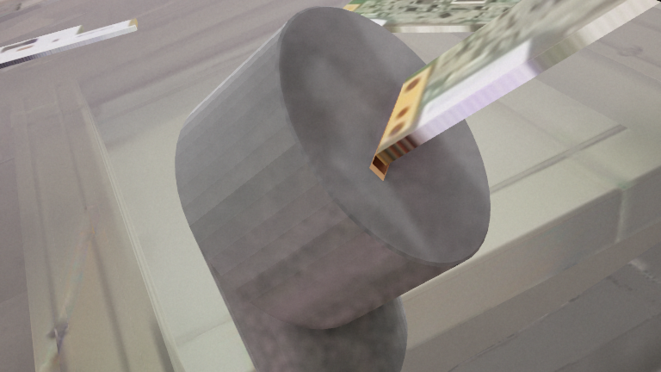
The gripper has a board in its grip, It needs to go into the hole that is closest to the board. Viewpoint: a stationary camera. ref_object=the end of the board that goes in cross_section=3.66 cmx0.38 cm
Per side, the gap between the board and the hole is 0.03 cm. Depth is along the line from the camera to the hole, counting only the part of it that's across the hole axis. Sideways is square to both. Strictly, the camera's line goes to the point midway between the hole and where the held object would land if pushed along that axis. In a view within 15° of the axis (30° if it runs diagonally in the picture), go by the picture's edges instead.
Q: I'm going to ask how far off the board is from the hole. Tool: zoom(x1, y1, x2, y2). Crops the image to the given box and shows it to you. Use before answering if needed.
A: zoom(290, 0, 630, 340)
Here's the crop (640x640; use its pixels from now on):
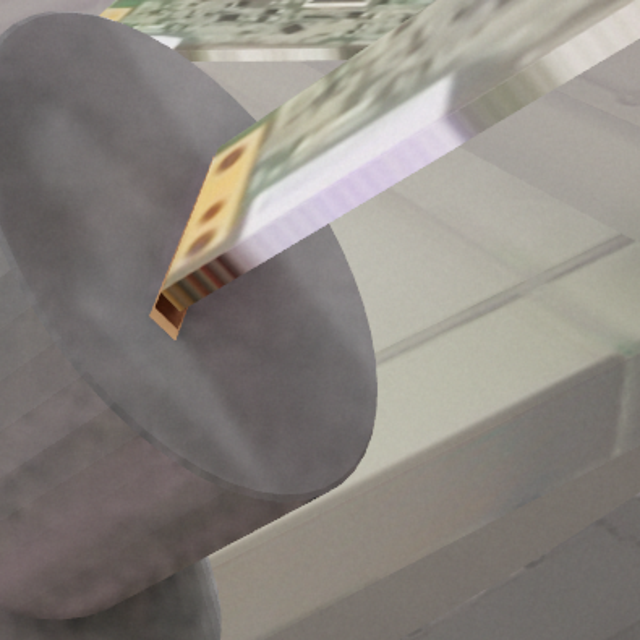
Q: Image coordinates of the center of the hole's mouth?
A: (195, 241)
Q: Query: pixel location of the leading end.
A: (198, 226)
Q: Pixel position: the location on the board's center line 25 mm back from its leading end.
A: (338, 136)
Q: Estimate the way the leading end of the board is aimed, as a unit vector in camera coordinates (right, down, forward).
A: [-0.69, 0.42, 0.59]
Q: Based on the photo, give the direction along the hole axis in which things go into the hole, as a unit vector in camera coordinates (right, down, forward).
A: [-0.65, 0.46, 0.60]
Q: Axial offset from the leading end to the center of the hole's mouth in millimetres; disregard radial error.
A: 1.3 mm
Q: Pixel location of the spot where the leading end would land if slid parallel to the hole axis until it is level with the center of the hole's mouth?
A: (192, 230)
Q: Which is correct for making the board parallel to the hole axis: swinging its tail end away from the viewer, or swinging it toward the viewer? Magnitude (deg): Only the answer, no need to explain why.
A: 0°
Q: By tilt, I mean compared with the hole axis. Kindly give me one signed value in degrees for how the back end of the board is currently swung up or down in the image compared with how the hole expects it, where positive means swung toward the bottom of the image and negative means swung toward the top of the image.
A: +3°
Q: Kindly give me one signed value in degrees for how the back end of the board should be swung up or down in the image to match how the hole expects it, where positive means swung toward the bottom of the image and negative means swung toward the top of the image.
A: -3°
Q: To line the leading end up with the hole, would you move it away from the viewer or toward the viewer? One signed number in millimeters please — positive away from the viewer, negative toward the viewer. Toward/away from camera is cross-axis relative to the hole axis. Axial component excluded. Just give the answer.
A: -0.9
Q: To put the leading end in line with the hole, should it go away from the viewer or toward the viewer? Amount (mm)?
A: 0.9 mm toward
